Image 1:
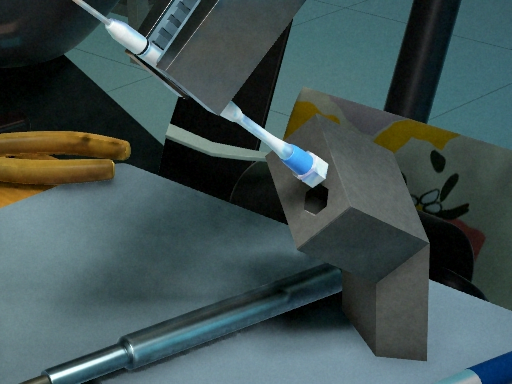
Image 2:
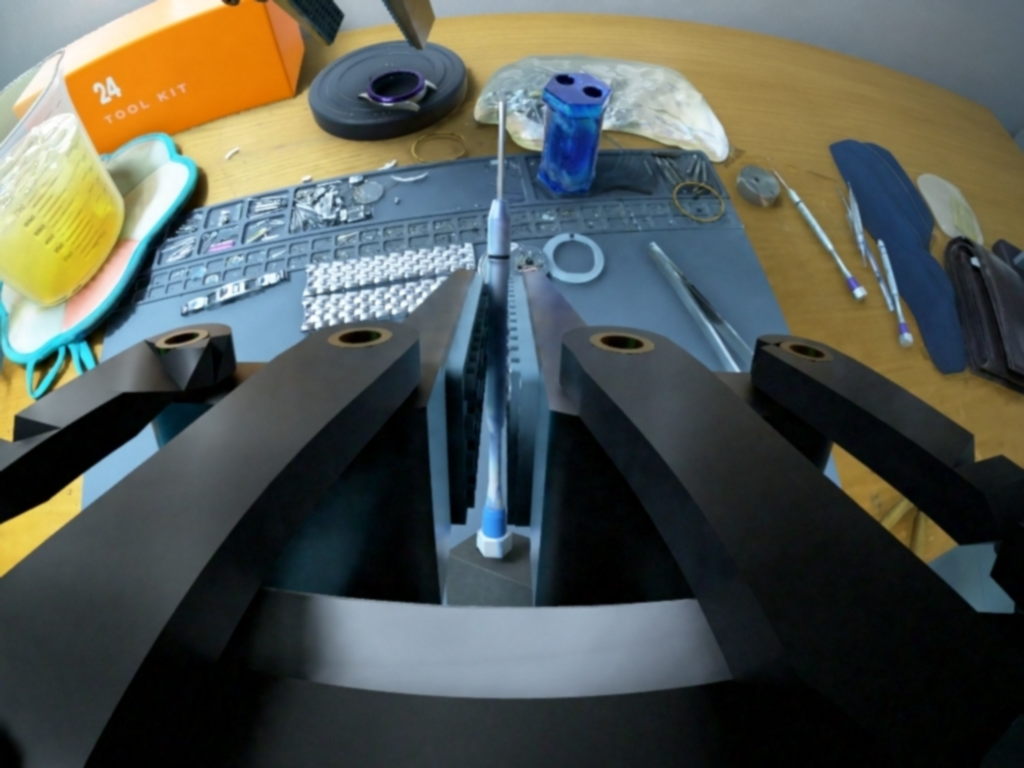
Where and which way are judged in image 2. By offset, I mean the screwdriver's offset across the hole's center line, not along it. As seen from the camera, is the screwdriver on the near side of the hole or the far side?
near
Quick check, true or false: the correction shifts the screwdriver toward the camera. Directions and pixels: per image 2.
False
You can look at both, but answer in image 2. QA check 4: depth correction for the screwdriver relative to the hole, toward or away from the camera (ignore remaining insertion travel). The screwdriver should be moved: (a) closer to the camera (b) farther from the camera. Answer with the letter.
b
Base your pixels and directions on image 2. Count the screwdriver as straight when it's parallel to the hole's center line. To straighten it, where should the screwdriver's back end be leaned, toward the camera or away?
It should be leaned away from the camera.
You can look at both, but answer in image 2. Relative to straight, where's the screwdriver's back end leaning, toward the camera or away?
It's leaning toward the camera.
